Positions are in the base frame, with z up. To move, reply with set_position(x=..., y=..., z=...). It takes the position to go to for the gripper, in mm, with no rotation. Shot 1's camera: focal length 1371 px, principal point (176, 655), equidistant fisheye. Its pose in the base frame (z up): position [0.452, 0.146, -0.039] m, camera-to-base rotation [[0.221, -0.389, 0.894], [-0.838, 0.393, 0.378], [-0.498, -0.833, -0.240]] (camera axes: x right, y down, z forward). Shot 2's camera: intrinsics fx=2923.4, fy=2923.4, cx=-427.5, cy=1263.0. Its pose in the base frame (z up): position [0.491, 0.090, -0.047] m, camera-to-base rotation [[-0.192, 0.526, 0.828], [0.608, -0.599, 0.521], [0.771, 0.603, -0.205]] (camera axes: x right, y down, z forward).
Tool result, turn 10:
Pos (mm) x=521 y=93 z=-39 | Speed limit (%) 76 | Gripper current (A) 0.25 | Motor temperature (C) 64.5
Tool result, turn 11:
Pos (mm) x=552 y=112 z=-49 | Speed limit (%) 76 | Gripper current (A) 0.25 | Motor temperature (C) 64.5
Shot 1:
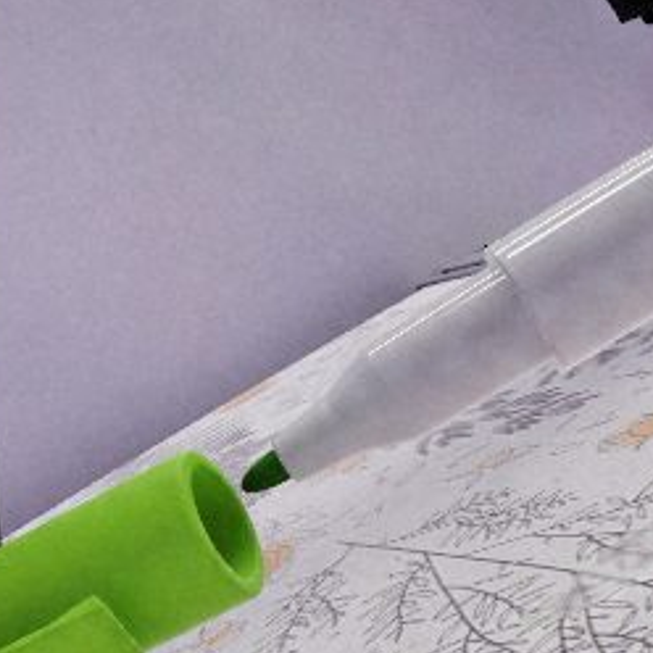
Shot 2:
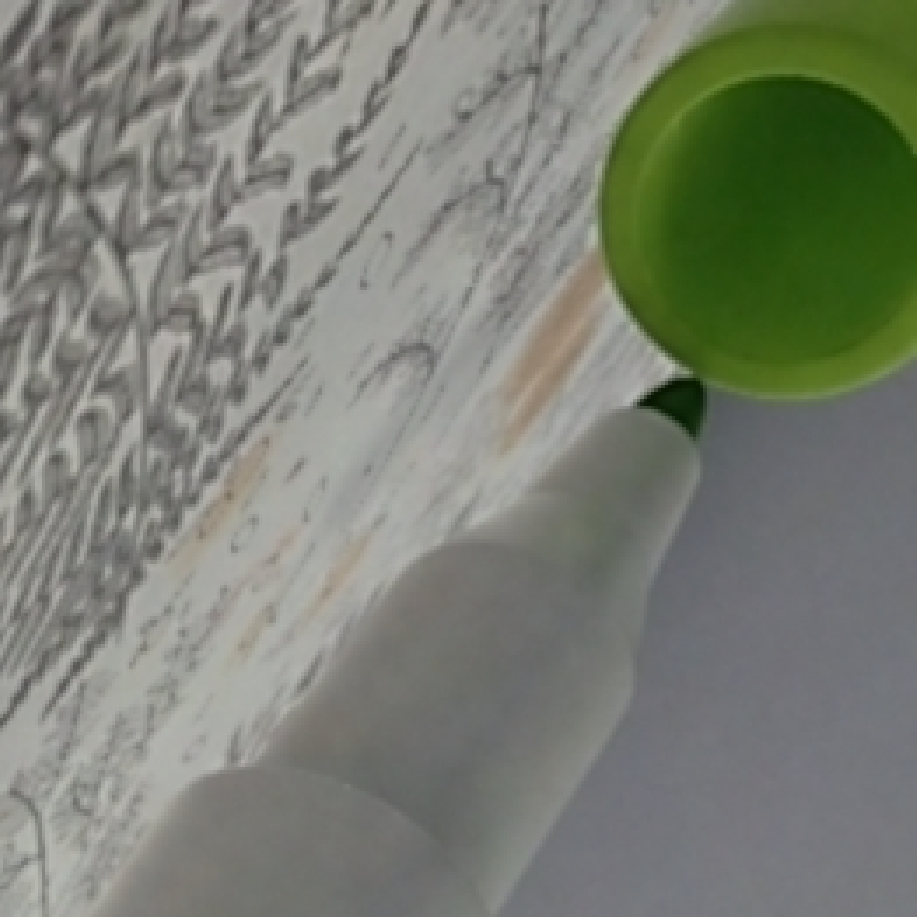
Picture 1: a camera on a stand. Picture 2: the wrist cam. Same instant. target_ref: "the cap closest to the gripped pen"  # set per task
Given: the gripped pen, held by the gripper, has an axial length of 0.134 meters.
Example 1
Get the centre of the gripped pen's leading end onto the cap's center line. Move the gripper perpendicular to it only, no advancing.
set_position(x=547, y=112, z=-50)
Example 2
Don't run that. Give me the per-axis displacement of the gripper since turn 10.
x=31 y=19 z=-10
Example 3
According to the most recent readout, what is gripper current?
0.25 A
